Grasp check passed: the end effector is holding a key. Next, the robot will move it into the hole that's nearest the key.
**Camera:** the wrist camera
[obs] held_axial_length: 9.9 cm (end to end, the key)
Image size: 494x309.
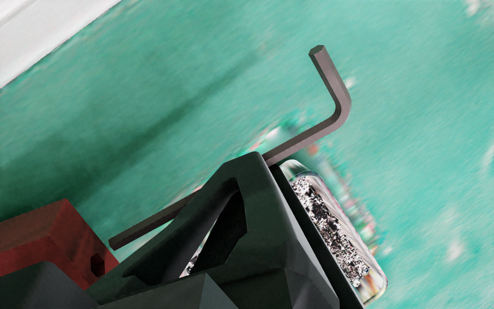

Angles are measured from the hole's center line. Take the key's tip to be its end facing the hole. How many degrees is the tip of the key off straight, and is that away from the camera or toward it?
3°, toward the camera
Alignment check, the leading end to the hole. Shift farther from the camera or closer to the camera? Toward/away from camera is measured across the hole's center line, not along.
closer
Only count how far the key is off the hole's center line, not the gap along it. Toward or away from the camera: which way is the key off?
Away from the camera
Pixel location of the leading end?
(112, 244)
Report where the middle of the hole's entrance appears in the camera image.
(97, 265)
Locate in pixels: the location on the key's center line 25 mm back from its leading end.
(170, 212)
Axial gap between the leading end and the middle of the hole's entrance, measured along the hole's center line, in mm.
7.0 mm
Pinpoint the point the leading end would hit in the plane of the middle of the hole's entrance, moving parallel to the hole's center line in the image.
(96, 249)
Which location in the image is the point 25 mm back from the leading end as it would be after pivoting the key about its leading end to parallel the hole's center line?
(173, 224)
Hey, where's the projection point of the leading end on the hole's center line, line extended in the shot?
(114, 260)
